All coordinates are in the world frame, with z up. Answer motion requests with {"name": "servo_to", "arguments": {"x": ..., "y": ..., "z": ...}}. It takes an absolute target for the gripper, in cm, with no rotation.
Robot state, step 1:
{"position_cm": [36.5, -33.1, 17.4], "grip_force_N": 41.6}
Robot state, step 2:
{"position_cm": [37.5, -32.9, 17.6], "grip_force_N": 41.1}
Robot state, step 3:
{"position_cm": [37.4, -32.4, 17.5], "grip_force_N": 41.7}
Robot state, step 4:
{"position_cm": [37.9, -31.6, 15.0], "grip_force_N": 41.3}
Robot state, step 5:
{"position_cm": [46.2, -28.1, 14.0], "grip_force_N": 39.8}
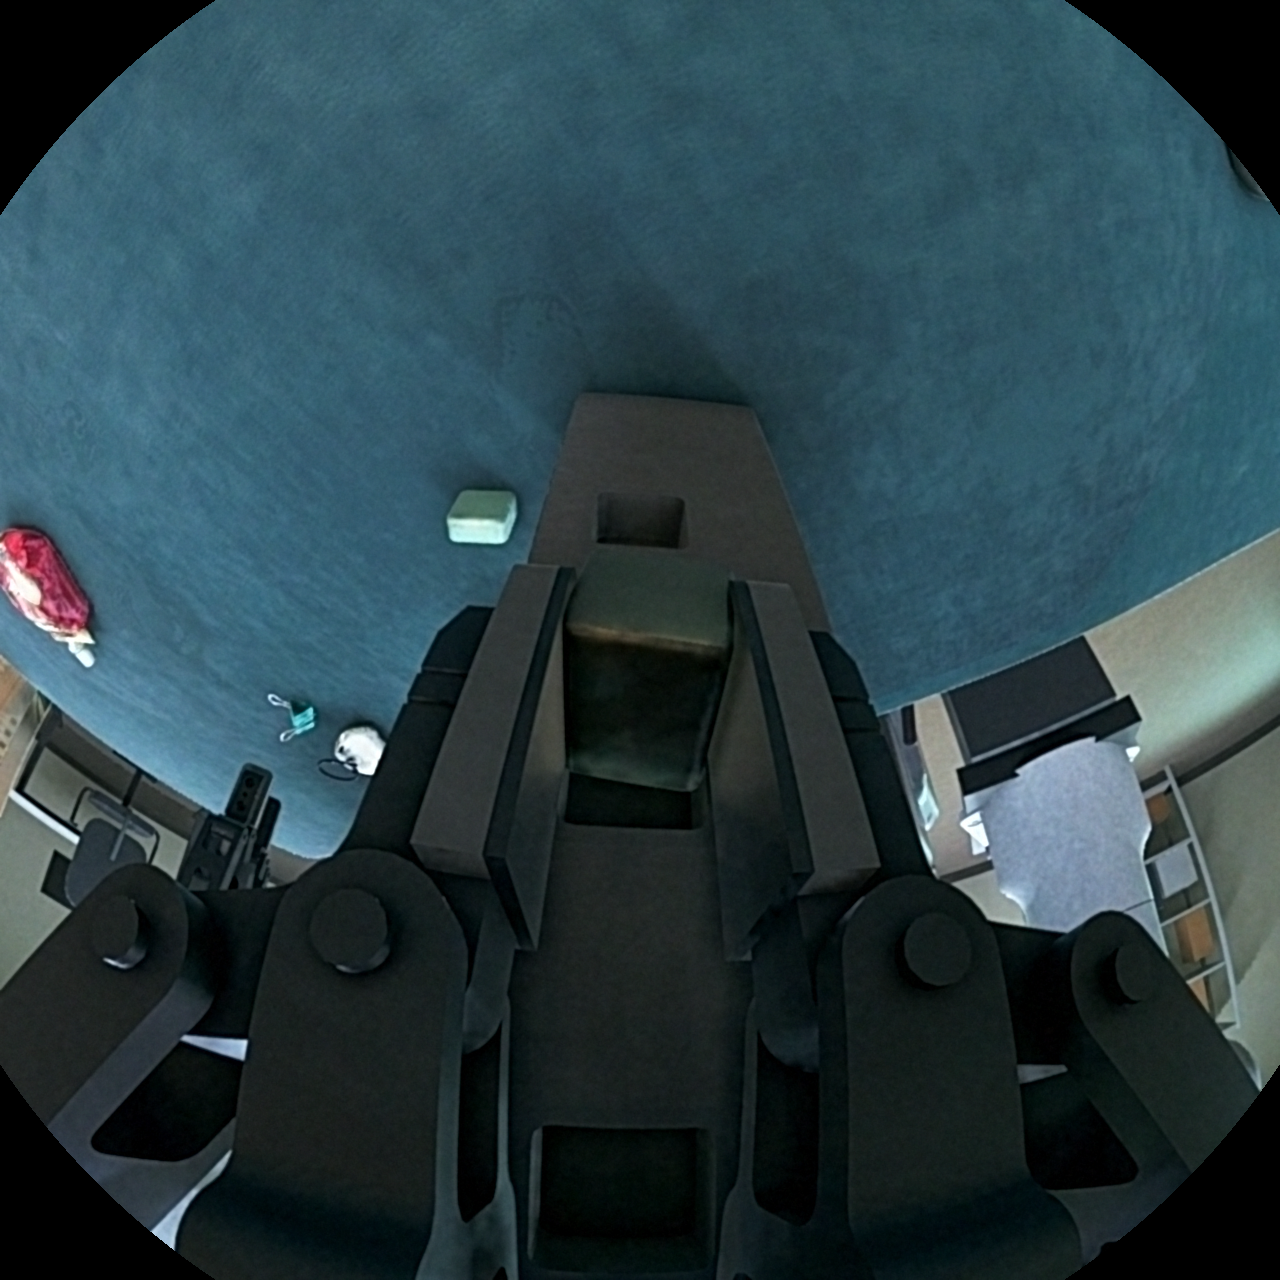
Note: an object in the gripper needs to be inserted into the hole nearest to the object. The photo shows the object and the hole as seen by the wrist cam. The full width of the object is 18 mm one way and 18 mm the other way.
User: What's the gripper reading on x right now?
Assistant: 46.2
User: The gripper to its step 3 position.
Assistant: {"name": "servo_to", "arguments": {"x": 37.4, "y": -32.4, "z": 17.5}}
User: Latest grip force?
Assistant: 39.8 N
